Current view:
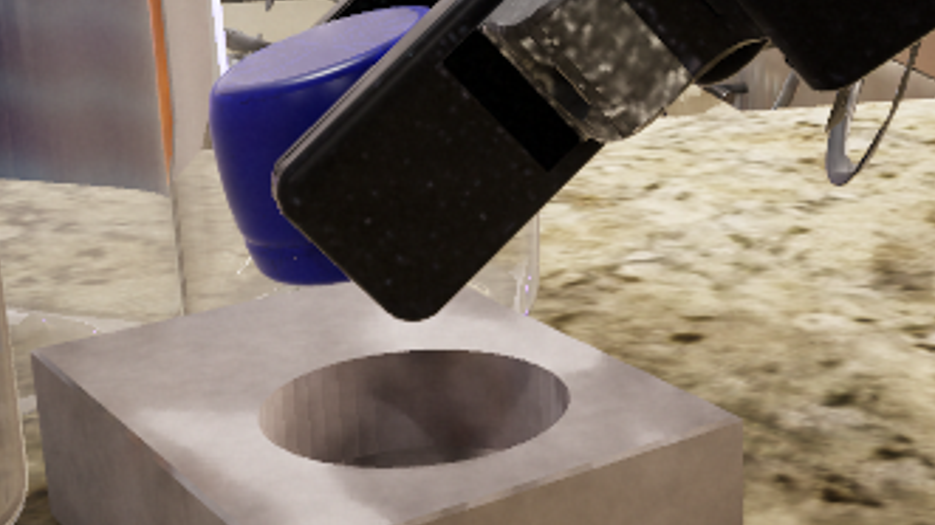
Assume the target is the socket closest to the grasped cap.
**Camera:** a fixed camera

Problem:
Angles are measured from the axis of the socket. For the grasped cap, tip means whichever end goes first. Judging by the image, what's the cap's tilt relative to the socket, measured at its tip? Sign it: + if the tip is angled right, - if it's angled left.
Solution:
16°
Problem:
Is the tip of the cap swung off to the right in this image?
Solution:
Yes.
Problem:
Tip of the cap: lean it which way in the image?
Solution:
Left
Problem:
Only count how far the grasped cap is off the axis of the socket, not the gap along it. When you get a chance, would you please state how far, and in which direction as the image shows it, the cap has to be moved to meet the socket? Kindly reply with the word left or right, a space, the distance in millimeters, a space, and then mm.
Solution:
right 1.7 mm
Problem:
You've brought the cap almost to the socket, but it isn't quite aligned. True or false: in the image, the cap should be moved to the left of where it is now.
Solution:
False
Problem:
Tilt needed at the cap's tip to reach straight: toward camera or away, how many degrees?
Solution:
Toward, 3°
